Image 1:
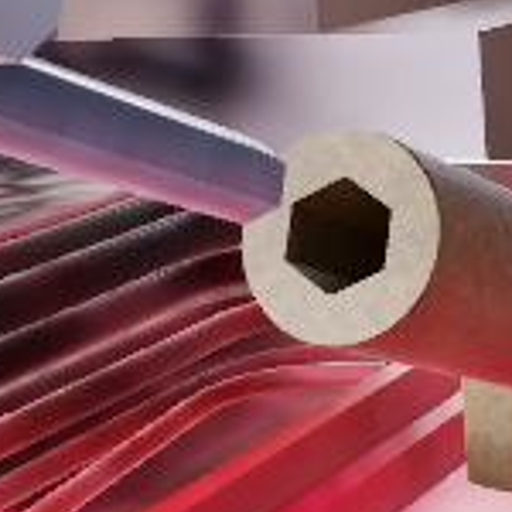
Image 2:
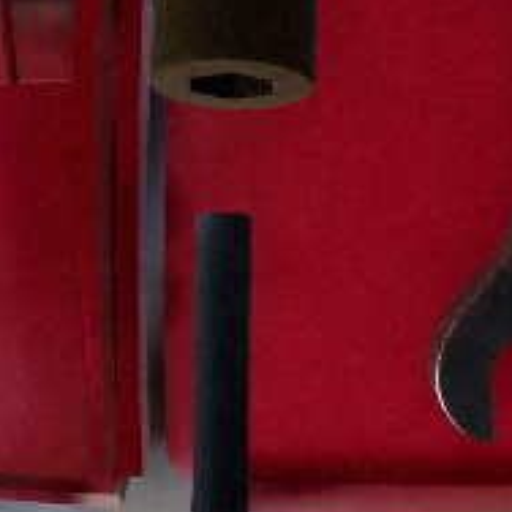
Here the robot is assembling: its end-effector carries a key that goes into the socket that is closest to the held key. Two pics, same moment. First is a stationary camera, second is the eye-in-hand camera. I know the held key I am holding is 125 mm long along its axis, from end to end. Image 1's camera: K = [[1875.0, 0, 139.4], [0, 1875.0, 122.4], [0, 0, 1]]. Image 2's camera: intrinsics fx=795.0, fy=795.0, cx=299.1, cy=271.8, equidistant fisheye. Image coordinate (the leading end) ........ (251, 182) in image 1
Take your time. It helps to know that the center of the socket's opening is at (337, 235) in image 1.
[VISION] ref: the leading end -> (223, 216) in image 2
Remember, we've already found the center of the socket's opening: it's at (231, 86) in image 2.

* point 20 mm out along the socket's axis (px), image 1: (206, 192)
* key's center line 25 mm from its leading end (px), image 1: (57, 116)
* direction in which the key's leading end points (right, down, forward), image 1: [0.52, 0.19, 0.84]
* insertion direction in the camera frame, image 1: [0.54, 0.20, 0.82]
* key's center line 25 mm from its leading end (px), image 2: (223, 469)
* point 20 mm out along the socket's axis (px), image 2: (223, 279)
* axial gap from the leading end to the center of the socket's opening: 14 mm
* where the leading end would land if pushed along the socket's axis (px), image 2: (229, 81)
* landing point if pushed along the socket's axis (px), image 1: (338, 212)

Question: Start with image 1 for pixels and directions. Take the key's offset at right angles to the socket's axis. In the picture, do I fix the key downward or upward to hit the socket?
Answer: Fix it downward in the picture.

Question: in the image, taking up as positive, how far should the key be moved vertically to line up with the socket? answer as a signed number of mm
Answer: -2 mm

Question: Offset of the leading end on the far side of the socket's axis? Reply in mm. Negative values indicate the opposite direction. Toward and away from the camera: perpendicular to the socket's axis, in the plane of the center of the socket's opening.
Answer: +1

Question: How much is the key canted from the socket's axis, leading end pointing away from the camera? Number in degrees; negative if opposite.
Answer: +1.5

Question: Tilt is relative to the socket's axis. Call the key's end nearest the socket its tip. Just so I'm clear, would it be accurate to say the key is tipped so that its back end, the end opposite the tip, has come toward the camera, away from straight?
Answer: Yes

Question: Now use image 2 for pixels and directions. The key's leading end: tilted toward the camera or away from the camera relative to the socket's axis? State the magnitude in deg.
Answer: toward, 0.6°

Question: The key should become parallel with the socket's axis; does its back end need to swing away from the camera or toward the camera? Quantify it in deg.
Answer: toward, 0.6°
